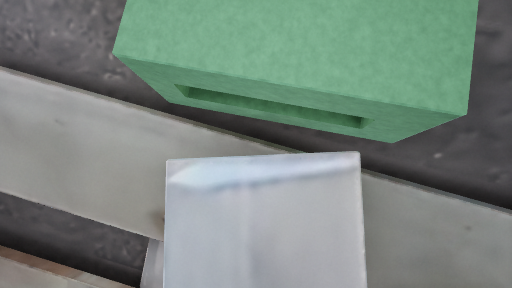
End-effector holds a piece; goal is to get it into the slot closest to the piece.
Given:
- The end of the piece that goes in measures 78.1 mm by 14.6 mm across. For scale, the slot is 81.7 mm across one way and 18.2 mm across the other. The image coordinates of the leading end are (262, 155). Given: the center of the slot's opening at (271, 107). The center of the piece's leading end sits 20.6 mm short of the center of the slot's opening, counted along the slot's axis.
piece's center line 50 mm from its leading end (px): (265, 279)
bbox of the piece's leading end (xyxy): [167, 150, 360, 159]
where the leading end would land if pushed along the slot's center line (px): (271, 108)
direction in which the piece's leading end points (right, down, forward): [-0.02, -0.99, 0.14]
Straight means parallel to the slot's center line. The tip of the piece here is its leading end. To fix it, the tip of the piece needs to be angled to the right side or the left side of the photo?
It needs to be angled to the right side.
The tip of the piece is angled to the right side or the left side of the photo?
It is angled to the left side.
